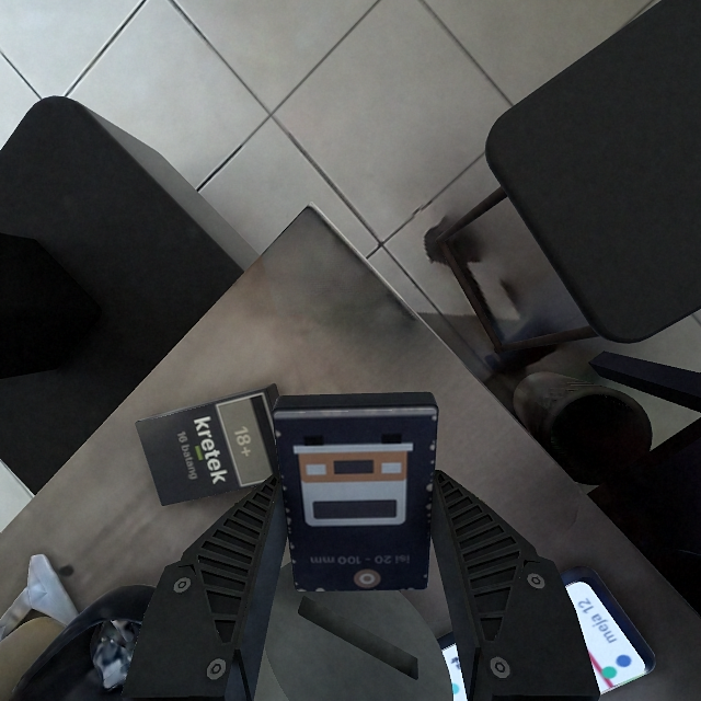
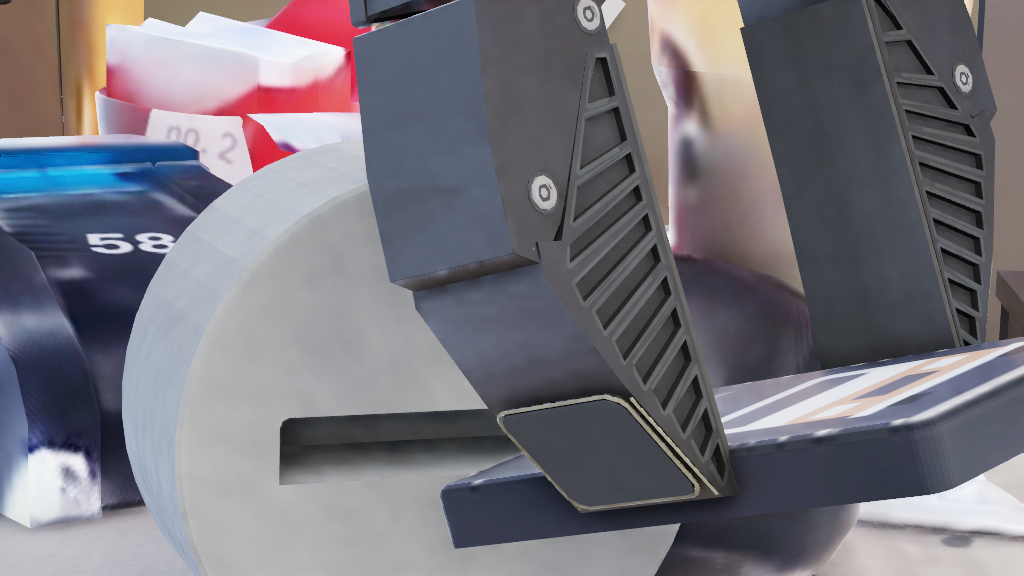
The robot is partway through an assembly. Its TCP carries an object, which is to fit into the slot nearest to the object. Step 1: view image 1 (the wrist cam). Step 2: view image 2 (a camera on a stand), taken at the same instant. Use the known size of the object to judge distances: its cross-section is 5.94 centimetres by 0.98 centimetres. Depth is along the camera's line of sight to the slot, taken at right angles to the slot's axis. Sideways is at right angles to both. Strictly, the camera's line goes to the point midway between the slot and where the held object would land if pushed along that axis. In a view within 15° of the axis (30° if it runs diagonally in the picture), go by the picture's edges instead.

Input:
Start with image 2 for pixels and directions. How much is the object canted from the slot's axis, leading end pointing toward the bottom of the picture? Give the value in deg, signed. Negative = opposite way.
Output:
16

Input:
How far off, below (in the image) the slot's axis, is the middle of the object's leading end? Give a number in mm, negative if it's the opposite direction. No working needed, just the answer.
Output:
-0.7

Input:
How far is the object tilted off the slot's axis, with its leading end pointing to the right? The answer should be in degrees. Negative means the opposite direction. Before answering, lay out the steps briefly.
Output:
Leading end at (562, 468)
50 mm back along its center line: (796, 434)
If it were straight, that would be at (688, 547)
The difference has a component of 127.3 px to the right
At about 6.14 px/mm, that's 127.3 / 6.14 = 20.7 mm
Its tail end leans asin(20.7 / 50) = 24° that way, so its leading end points to the left
So: -24

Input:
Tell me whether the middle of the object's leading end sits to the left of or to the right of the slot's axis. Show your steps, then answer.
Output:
Leading end at (562, 468), slot at (450, 442)
Gap along the axis ≈ 25.9 mm
Pushed straight in, it lands at (508, 434)
Its miss has a component of 58.9 px to the right
Scale that way ≈ 5.4 px/mm
Offset = 58.9 / 5.4 = 10.9 mm
So: right

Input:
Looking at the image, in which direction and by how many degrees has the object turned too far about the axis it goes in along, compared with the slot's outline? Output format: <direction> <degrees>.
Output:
counterclockwise 11

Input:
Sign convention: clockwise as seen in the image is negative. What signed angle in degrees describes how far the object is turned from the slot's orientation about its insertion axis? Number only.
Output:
11
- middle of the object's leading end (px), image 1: (361, 582)
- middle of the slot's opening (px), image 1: (358, 636)
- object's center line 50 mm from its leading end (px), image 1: (358, 497)
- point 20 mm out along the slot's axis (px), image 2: (488, 469)
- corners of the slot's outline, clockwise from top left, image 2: (280, 418), (613, 402), (610, 465), (279, 485)
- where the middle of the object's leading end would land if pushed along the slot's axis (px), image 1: (337, 626)

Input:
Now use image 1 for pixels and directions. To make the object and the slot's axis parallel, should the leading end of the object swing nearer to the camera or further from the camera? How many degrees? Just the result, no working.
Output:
nearer, 24°
